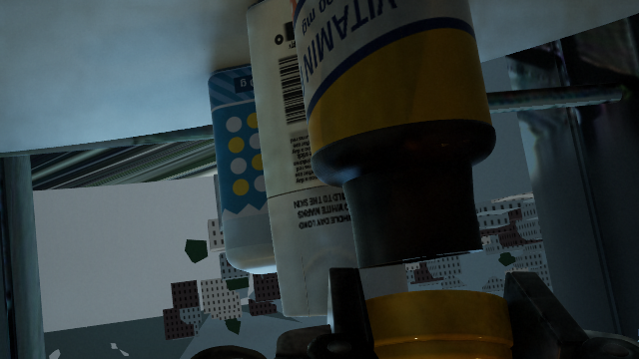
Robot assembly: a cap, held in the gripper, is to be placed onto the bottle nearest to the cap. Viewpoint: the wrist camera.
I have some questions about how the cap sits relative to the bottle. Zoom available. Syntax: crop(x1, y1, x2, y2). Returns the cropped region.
crop(240, 79, 520, 359)
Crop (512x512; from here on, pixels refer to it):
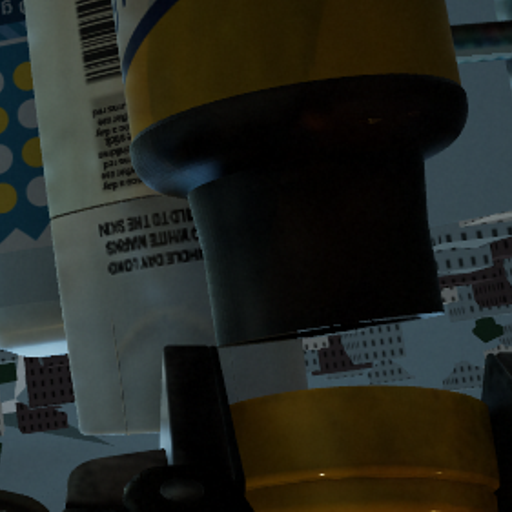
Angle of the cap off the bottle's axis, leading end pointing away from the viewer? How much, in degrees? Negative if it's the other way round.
15
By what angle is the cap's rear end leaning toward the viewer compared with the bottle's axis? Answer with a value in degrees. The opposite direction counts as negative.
15
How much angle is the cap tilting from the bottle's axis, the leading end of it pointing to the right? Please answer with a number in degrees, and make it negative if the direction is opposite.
4
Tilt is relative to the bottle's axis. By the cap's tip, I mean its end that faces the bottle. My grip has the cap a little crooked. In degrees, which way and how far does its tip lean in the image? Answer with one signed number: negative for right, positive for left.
-4°
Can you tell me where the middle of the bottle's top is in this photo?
(329, 331)
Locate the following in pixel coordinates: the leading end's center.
(340, 423)
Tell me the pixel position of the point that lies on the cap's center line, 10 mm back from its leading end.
(346, 497)
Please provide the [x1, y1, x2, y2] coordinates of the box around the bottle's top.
[216, 314, 445, 347]
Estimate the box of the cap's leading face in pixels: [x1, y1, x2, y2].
[194, 385, 490, 454]
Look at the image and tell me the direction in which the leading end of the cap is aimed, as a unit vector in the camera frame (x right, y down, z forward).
[-0.02, -0.91, 0.41]
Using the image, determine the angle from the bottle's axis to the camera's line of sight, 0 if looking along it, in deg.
88
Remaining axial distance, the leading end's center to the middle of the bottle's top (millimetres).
13 mm
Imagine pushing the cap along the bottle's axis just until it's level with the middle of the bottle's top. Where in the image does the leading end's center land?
(325, 331)
